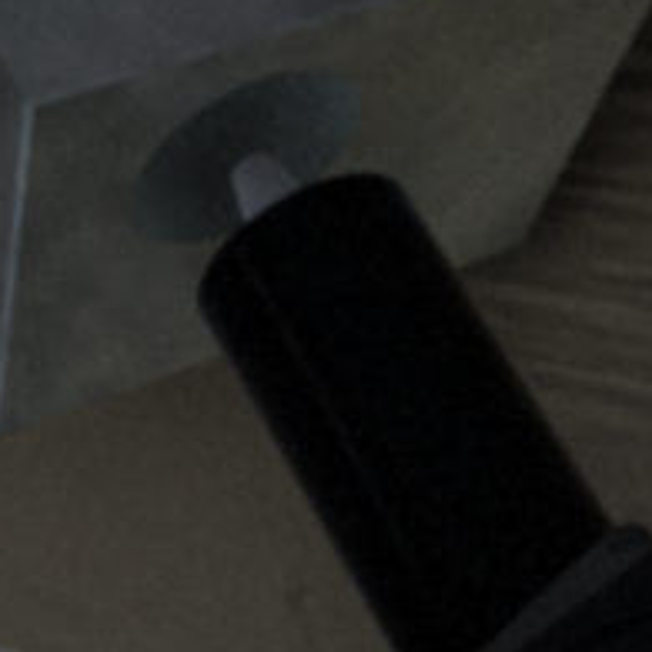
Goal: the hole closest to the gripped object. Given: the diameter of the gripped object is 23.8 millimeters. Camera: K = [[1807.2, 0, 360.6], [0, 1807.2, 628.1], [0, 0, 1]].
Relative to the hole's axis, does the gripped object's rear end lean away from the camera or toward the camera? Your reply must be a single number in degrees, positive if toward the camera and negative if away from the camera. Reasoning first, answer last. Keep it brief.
If it were straight, the gripped object would be seen about 62° from end-on
It's seen about 57° from end-on
Its rear end leans 62 - 57 = 5° toward the camera, so its leading end points away from the camera
So: 5
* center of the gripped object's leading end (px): (251, 168)
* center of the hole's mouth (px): (246, 160)
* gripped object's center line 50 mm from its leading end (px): (492, 569)
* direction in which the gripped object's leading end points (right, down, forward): [-0.47, -0.83, 0.32]
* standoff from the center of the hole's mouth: 1.2 mm
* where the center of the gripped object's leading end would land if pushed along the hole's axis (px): (245, 159)
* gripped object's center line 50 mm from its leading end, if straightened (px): (499, 579)
